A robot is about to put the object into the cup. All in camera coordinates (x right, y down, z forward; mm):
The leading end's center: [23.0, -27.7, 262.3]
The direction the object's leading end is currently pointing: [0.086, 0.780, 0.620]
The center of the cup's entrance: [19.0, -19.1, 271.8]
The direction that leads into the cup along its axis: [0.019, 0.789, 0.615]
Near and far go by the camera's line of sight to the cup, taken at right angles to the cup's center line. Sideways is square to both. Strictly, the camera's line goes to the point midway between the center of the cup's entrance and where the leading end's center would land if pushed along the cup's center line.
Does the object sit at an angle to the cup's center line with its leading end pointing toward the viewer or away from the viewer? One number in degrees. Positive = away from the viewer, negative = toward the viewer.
+1

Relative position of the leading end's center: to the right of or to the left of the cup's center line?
right

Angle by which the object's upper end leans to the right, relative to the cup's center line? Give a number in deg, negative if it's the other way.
-4

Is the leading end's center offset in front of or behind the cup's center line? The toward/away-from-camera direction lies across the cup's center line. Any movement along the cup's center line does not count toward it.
in front
